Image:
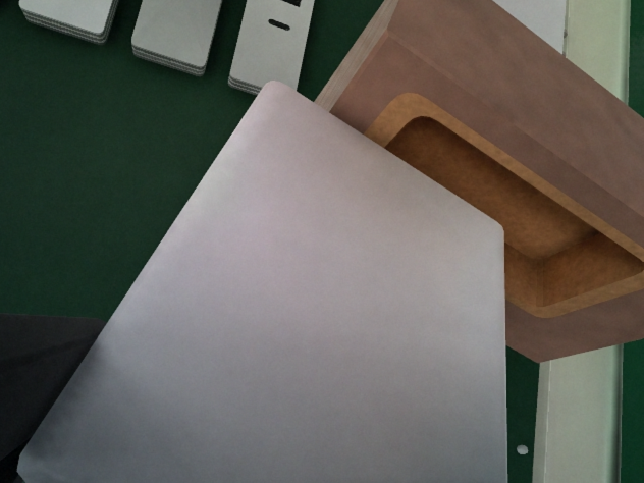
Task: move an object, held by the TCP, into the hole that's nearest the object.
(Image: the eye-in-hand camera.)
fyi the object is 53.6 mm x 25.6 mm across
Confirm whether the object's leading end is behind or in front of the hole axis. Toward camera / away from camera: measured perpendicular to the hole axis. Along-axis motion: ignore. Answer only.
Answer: In front

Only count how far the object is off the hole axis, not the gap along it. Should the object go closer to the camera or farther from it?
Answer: Farther

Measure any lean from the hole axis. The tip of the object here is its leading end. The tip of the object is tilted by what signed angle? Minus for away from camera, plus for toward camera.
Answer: -3°

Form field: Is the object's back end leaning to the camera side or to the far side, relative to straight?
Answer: The back end leans 3° to the camera side.

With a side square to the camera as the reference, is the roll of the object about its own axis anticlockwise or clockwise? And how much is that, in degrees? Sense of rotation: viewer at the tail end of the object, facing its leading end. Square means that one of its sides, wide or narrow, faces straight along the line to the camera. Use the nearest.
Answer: 21° clockwise

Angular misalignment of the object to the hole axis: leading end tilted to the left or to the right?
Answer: Left

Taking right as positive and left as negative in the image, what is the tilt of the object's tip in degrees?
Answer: -3°
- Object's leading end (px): (361, 196)
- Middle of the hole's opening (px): (488, 228)
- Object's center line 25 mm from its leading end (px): (331, 297)
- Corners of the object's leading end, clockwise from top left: (269, 72), (511, 229), (425, 282), (224, 165)
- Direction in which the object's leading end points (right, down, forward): [0.26, -0.73, 0.63]
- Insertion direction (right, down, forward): [0.30, -0.76, 0.57]
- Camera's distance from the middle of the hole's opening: 9.2 cm
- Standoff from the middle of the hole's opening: 1.3 mm
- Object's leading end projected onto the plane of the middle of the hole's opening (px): (362, 191)
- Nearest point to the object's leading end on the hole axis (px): (488, 233)
